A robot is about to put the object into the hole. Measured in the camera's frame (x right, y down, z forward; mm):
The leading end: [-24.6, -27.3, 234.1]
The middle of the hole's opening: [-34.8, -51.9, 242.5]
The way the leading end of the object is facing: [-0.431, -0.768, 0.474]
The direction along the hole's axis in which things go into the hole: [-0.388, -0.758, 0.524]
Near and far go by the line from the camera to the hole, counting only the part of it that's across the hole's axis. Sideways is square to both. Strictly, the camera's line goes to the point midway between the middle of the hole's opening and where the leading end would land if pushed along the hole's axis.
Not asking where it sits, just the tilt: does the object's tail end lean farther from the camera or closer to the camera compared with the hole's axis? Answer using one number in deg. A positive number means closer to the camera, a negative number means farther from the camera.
-3

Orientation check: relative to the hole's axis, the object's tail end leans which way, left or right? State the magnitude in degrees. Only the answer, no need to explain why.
Right, 2°

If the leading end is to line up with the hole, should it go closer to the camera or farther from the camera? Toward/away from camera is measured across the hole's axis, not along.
Closer
